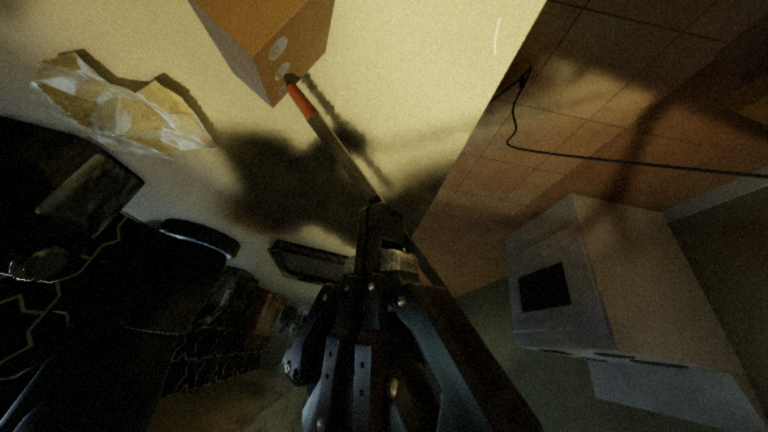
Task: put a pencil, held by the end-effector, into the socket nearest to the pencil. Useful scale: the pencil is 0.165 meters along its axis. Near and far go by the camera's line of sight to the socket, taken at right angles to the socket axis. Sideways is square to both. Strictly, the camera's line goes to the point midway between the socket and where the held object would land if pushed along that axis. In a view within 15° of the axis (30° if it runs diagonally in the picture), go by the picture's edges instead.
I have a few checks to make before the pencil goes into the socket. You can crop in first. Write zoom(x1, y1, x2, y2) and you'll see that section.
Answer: zoom(240, 50, 340, 150)
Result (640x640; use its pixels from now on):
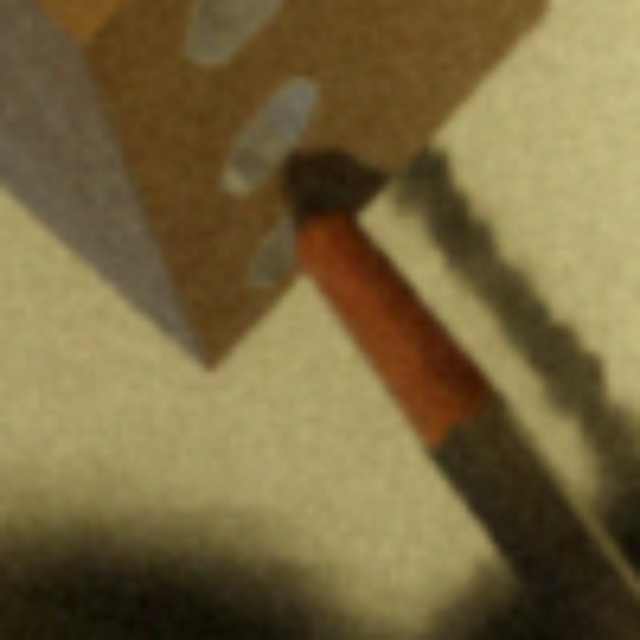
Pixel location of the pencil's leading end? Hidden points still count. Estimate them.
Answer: (291, 191)
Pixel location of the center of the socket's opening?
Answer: (270, 138)
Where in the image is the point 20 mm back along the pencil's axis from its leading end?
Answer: (480, 444)
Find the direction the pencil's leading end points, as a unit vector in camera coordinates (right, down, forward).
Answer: [-0.56, -0.73, -0.39]
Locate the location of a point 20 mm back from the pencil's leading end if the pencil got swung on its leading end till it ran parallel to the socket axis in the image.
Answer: (516, 409)
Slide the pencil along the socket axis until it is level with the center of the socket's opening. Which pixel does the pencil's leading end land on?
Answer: (246, 149)
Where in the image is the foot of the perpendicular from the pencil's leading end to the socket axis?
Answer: (313, 180)
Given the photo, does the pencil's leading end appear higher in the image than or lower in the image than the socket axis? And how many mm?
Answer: 1.7 mm lower
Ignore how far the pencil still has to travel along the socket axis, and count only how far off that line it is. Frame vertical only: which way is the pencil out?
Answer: Toward the bottom
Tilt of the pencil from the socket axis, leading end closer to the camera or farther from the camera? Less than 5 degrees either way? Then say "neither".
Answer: neither
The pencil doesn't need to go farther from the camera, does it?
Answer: Yes, it does.
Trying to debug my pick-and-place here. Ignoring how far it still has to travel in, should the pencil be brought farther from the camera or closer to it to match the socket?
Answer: Farther
